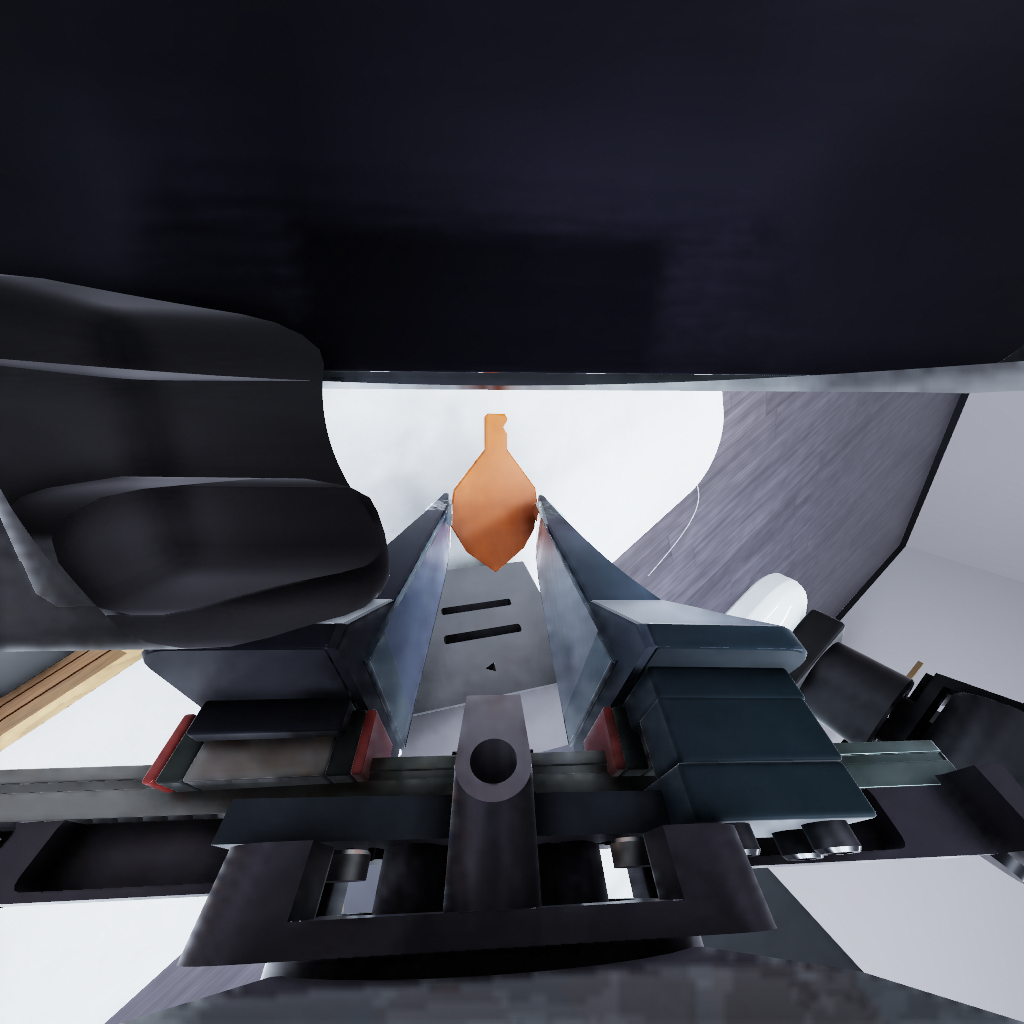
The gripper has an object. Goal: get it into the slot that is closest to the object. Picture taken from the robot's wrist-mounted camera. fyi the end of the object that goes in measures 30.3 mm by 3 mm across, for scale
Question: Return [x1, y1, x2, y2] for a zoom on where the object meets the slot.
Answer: [330, 350, 690, 710]
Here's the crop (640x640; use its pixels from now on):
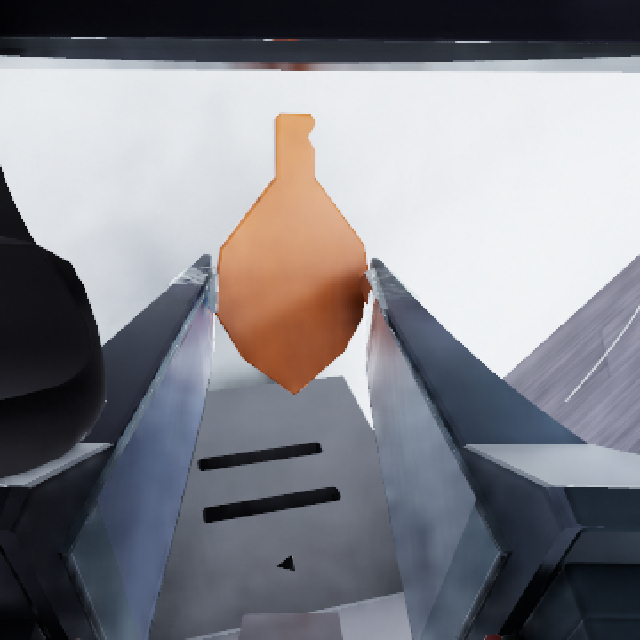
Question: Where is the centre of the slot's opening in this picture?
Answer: (273, 503)
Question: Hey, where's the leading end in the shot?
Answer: (293, 392)
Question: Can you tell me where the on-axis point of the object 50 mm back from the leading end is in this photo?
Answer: (293, 153)
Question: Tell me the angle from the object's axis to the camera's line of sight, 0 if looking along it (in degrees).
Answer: 69 degrees
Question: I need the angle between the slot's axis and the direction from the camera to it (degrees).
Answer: 46 degrees
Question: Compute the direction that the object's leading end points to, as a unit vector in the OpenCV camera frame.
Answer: [-0.01, 0.98, 0.19]
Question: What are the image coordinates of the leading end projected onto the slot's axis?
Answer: (272, 396)
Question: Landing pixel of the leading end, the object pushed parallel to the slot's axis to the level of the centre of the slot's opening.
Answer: (292, 498)
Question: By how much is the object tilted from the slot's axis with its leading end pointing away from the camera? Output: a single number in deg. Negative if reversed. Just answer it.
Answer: -12
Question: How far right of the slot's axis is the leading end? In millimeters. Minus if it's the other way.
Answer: 4.6
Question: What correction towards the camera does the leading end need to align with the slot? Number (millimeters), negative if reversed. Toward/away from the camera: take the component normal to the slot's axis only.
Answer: 1.6
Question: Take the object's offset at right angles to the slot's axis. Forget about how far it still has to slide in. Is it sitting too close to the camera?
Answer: No
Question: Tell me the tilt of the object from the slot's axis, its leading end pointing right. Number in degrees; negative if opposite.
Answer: 0
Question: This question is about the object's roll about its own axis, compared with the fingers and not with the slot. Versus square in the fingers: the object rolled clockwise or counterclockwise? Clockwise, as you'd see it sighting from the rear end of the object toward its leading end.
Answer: counterclockwise
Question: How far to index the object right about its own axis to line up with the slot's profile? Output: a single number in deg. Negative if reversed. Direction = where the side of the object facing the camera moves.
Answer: 0
